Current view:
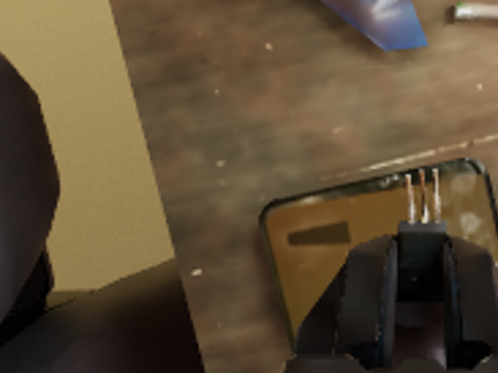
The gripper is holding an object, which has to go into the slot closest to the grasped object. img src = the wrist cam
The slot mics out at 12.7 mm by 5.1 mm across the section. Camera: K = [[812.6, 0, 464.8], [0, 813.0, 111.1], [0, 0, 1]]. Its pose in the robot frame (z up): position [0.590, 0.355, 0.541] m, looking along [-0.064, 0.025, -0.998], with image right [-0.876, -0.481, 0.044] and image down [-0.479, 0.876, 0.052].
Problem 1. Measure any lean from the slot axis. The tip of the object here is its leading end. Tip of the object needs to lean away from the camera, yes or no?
No
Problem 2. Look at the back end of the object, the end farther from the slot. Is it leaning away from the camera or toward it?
Toward it
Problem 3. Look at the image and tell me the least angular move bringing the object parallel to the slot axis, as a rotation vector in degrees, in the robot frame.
[3, 2, 1]
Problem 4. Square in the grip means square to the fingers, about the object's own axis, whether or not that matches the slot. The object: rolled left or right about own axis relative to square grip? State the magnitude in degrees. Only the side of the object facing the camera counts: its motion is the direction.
0.1° right
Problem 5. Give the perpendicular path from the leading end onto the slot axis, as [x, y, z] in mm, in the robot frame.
[-0.4, 0.4, 1.5]
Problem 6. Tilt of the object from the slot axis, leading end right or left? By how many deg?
1.5° left
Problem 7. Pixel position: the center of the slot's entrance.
[417, 295]
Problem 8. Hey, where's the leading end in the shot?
[417, 286]
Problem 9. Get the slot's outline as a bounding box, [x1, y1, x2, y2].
[389, 288, 445, 301]
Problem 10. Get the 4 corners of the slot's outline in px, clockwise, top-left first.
[391, 288], [444, 288], [445, 301], [389, 301]
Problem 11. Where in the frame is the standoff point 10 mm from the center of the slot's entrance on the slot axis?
[418, 258]
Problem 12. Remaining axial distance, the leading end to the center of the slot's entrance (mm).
1.2 mm
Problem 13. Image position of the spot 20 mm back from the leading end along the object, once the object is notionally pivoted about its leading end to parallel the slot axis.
[417, 212]
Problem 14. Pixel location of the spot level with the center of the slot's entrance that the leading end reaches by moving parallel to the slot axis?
[417, 290]
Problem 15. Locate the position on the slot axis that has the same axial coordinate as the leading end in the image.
[417, 290]
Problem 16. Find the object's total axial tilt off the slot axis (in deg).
3.6
